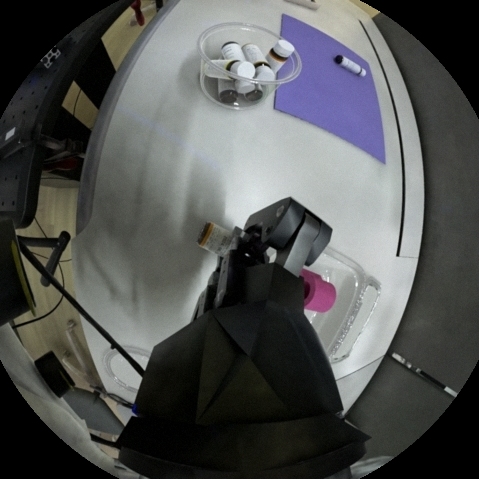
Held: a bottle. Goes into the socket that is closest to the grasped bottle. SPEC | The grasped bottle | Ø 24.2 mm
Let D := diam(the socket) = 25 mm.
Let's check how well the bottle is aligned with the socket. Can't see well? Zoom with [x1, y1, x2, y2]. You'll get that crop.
[160, 160, 390, 390]
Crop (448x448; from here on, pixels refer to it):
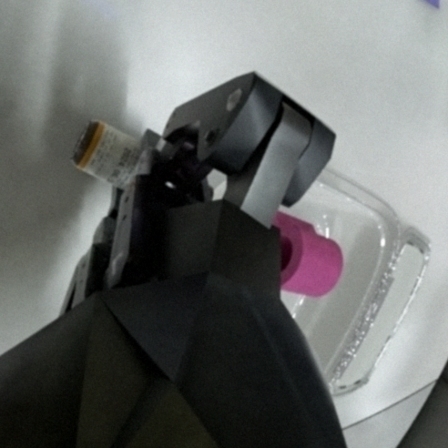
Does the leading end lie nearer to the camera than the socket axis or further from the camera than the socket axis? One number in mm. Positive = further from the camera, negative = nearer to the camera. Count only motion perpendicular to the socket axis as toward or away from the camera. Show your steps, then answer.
Leading end at (203, 201), socket at (278, 254)
Gap along the axis ≈ 69.4 mm
Pushed straight in, it lands at (297, 236)
Its miss has a component of 11.7 px nearer to the camera
Scale that way ≈ 1.03 px/mm
Offset = 11.7 / 1.03 = 11.4 mm
Answer: -11.4
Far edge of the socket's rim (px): (267, 250)
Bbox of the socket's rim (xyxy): [265, 236, 292, 274]
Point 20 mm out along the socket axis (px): (254, 247)
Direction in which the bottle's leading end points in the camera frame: [0.85, 0.44, 0.27]
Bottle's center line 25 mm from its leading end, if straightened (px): (160, 184)
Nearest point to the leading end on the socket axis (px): (185, 223)
